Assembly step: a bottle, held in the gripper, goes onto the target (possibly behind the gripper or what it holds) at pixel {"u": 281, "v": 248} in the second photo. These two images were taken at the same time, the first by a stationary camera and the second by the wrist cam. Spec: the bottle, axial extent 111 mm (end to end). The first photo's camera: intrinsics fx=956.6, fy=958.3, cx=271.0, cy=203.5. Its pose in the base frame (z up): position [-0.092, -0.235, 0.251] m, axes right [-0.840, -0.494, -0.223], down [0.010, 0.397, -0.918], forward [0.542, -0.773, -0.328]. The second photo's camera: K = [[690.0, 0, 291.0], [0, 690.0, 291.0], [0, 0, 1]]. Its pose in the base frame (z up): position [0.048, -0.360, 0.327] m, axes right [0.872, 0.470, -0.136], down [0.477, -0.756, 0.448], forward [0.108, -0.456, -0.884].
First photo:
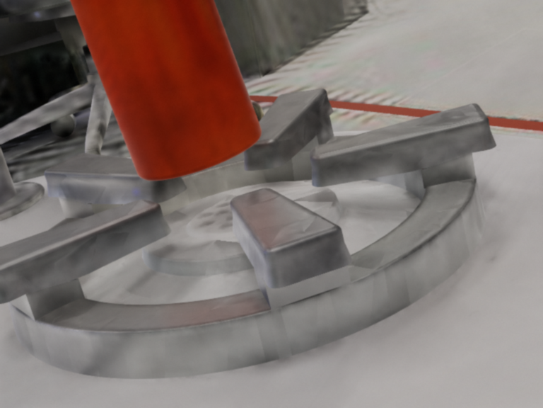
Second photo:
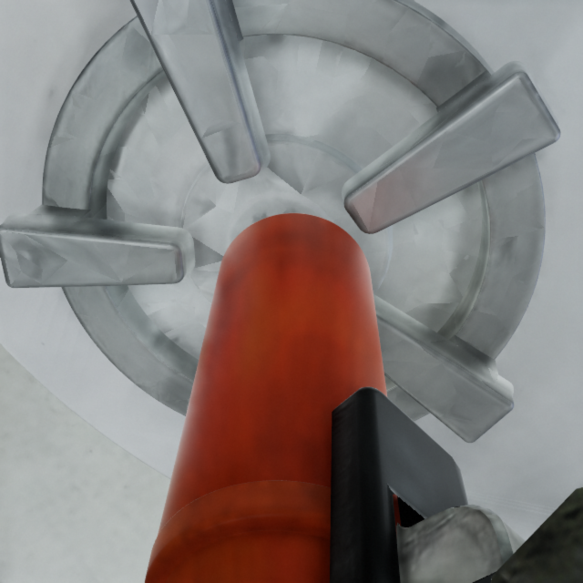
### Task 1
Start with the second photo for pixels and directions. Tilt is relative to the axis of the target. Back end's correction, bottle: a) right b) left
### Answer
b

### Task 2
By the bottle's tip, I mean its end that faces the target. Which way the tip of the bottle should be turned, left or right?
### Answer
It should be turned to the right.

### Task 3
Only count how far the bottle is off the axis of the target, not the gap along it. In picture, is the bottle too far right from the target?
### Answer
Yes
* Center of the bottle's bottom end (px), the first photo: (201,155)
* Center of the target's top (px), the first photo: (237,211)
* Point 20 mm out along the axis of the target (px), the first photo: (219,143)
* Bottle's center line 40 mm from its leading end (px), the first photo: (150,14)
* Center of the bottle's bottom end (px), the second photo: (294,281)
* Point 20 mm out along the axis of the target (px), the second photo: (268,282)
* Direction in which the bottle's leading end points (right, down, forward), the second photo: [0.04, -0.48, 0.88]
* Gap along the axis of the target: 17.7 mm
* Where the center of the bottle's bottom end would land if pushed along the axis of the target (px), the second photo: (303,251)
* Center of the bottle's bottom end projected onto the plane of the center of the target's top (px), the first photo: (216,215)

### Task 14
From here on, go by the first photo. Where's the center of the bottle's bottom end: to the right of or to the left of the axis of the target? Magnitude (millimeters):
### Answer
Left, 5.7 mm

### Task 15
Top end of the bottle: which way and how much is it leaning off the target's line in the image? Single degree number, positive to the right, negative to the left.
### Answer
-5°

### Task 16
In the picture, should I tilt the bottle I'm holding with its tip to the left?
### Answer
Yes
